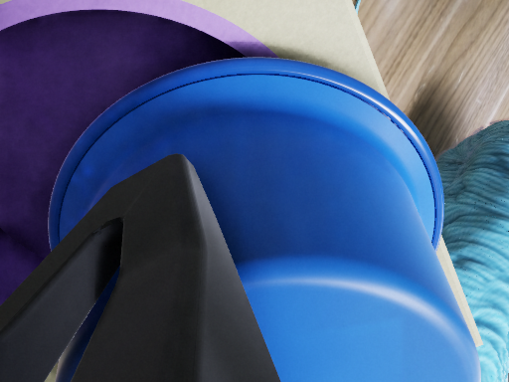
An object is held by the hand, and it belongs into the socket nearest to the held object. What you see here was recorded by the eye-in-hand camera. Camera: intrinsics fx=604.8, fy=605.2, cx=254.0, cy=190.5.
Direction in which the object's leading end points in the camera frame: [-0.08, -0.56, 0.82]
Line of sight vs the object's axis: 39°
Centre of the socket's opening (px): (122, 208)
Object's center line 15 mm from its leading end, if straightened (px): (255, 286)

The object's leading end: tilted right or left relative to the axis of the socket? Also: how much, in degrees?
0°
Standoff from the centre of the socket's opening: 3.3 mm
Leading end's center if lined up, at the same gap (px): (120, 218)
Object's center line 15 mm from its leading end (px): (255, 287)
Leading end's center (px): (249, 238)
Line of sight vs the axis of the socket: 36°

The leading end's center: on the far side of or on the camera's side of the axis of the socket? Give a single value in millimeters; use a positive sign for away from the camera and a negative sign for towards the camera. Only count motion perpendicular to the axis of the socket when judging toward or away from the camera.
4.6

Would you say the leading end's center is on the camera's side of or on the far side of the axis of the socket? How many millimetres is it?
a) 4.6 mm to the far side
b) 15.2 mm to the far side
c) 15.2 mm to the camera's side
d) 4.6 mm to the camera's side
a
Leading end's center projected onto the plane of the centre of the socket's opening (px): (248, 228)
